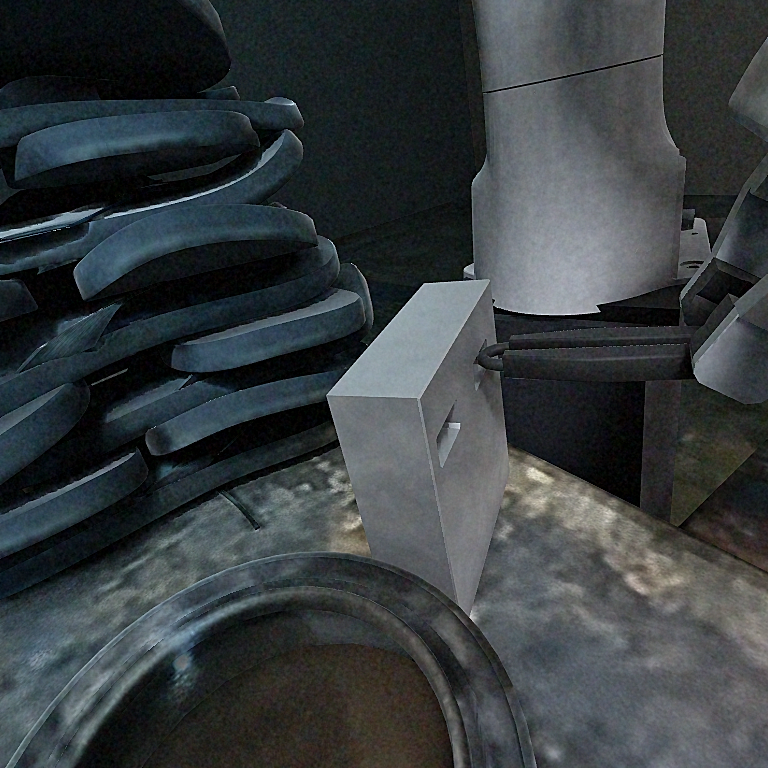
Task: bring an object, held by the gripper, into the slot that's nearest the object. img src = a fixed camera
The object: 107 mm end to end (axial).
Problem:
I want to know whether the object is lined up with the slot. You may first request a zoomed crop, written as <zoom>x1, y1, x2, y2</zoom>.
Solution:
<zoom>390, 220, 710, 540</zoom>
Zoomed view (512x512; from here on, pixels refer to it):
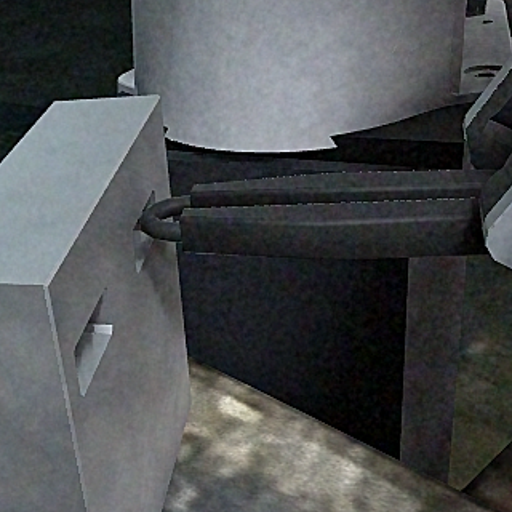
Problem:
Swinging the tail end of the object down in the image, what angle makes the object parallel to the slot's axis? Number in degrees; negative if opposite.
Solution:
1
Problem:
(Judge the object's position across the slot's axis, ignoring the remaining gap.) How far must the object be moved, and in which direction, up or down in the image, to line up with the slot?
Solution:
2 mm down
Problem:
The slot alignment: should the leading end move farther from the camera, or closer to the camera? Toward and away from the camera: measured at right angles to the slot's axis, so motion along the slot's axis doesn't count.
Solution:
Farther
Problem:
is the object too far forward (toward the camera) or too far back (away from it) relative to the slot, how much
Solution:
too far forward, 10 mm
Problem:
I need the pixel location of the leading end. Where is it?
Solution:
(139, 219)
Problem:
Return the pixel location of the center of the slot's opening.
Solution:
(145, 230)
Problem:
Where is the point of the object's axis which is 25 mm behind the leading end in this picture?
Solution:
(268, 215)
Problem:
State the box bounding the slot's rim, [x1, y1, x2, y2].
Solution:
[131, 187, 158, 276]
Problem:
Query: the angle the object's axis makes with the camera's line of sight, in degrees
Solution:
75
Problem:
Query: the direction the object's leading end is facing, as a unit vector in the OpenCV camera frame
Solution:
[-0.91, 0.00, 0.42]
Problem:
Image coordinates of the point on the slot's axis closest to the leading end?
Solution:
(151, 230)
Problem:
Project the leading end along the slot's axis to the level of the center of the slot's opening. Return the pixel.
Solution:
(134, 219)
